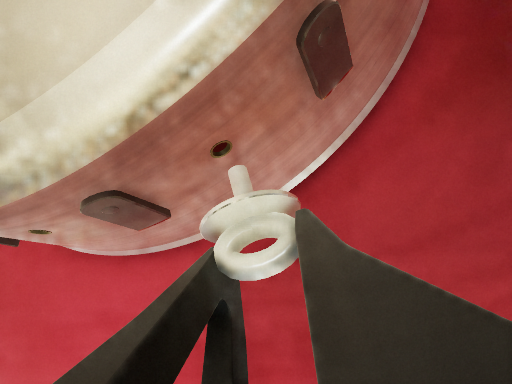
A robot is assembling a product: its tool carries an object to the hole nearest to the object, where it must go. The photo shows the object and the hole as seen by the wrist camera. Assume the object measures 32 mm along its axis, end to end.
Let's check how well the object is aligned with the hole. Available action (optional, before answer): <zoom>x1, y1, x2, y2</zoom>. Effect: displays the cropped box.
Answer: <zoom>150, 30, 390, 270</zoom>
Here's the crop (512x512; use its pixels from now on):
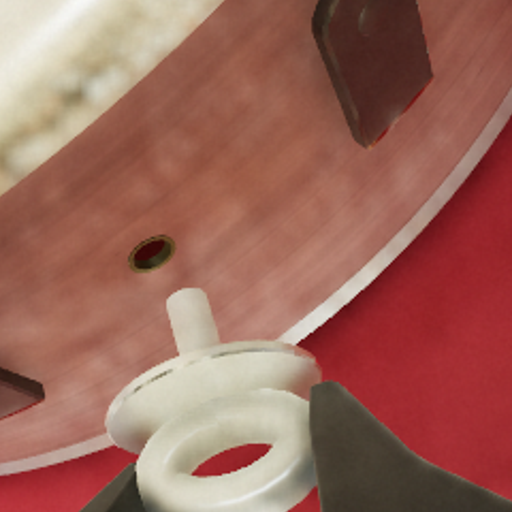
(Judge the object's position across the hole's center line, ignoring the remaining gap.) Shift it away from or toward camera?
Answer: Away
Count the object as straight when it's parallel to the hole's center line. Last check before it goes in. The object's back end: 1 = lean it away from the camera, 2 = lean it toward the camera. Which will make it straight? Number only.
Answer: 1
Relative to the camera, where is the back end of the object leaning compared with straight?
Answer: Toward the camera
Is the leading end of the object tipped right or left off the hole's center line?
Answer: right
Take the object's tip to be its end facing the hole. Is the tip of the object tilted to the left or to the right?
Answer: The tip is tilted to the right.
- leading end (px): [186, 300]
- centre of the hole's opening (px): [152, 255]
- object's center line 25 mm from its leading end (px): [235, 472]
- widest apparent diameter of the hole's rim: 41 px
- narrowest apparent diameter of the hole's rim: 23 px
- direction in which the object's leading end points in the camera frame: [-0.26, -0.84, 0.48]
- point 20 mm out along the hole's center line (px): [211, 358]
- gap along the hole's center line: 14 mm
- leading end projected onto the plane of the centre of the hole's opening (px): [142, 224]
